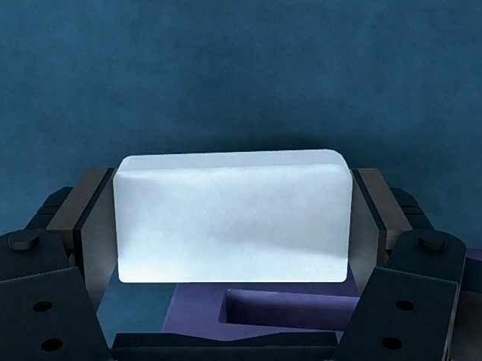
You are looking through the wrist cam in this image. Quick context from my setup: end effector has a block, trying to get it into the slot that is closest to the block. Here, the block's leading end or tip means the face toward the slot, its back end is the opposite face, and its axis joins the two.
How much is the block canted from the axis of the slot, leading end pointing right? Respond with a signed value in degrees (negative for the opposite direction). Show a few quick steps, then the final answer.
Leading end at (233, 271)
30 mm back along its center line: (233, 160)
If it were straight, that would be at (230, 169)
The difference has a component of 1.8 px right
At about 4.23 px/mm, that's 1.8 / 4.23 = 0.4 mm
Its back end leans asin(0.4 / 30) = 1° that way, so its leading end points left
Final answer: -1
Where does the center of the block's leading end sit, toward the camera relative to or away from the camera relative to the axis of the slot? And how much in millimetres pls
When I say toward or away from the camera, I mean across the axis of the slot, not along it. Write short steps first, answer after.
Leading end at (233, 271), slot at (331, 312)
Gap along the axis ≈ 9.3 mm
Pushed straight in, it lands at (234, 299)
Its miss has a component of 11.6 px away from the camera
Scale that way ≈ 2.67 px/mm
Offset = 11.6 / 2.67 = 4.3 mm
Final answer: away, 4.3 mm
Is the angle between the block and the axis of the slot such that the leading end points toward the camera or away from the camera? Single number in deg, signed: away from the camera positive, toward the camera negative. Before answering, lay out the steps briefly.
Leading end at (233, 271)
30 mm back along its center line: (233, 160)
If it were straight, that would be at (230, 169)
The difference has a component of 10.0 px away from the camera
At about 2.12 px/mm, that's 10.0 / 2.12 = 4.7 mm
Its back end leans asin(4.7 / 30) = 9° that way, so its leading end points toward the camera
Final answer: -9
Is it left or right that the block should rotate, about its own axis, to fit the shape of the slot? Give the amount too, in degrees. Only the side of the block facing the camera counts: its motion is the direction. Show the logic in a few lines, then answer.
Across its leading end, its midline runs from (123, 271) to (343, 271)
Matched to the slot, that would run from (126, 264) to (344, 278)
So it's rolled about 7° right
Final answer: left, 7°
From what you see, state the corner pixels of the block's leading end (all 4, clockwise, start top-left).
(127, 259), (340, 259), (346, 283), (118, 283)
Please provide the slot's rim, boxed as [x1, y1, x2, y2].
[217, 288, 449, 338]
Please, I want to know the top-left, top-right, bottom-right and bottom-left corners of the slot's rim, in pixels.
(225, 288), (442, 302), (449, 338), (217, 322)
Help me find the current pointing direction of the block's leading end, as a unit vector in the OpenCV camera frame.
[-0.02, 0.94, 0.33]
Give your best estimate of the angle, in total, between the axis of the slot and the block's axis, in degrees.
9°
